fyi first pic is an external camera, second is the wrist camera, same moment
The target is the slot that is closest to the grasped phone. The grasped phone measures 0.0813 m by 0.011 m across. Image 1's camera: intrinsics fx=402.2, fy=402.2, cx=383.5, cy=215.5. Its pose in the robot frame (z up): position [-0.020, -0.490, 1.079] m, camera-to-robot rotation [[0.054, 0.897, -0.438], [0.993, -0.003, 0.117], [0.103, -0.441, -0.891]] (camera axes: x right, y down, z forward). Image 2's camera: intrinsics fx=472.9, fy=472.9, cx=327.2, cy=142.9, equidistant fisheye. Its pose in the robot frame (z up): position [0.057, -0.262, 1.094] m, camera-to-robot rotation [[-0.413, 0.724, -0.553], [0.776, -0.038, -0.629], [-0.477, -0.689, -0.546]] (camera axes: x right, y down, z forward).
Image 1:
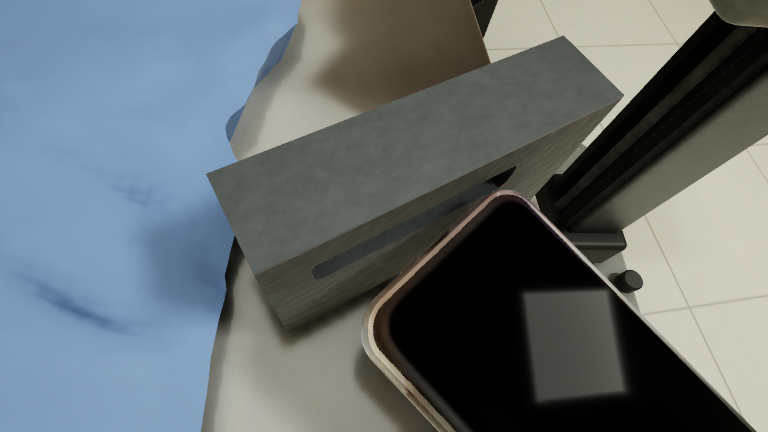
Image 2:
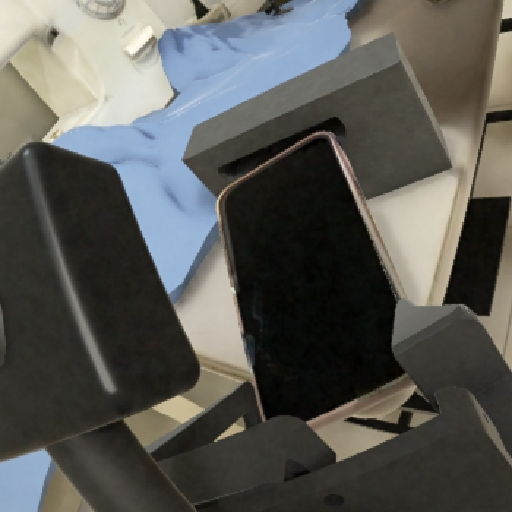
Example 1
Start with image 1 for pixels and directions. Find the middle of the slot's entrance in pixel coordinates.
(420, 220)

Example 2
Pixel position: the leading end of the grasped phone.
(430, 245)

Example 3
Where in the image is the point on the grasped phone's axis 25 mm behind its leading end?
(481, 299)

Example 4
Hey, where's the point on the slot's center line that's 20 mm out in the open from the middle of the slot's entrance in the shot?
(452, 267)

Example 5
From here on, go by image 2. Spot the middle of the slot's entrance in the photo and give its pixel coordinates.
(279, 152)

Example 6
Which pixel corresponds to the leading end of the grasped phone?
(273, 163)

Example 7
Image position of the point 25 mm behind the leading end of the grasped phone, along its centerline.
(281, 193)

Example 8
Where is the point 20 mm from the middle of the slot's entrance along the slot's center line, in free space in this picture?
(276, 175)

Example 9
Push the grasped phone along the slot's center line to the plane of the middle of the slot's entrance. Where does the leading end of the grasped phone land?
(274, 153)

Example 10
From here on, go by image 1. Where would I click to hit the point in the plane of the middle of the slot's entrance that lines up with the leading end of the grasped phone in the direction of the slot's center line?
(415, 222)

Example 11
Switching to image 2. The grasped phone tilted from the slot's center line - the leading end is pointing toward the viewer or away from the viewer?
away

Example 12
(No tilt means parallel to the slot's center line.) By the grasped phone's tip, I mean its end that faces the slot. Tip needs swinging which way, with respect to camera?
Toward the camera.

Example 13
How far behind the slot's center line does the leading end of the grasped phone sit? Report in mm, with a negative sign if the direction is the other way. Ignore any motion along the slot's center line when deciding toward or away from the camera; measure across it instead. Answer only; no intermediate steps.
0.9

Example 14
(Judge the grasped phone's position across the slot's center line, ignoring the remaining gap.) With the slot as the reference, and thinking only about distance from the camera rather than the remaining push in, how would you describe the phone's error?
Further from the camera than the target

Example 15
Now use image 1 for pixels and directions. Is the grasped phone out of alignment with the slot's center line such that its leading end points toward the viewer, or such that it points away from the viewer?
toward

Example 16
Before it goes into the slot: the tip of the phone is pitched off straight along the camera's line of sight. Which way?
Toward the lens
